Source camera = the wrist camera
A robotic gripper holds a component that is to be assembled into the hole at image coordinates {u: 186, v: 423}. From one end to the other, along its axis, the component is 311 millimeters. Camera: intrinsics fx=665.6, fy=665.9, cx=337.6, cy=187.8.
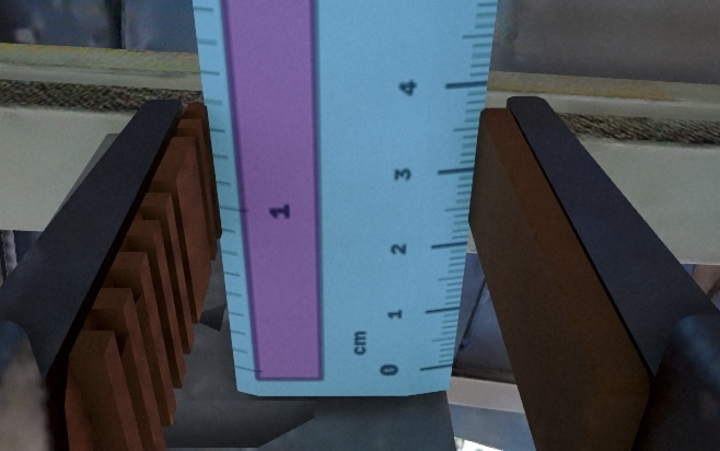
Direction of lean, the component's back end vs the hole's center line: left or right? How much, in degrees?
0°
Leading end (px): [343, 390]
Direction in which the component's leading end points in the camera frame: [0.00, 0.85, 0.52]
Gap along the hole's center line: 3.4 mm
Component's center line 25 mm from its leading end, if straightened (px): [343, 242]
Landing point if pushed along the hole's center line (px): [343, 407]
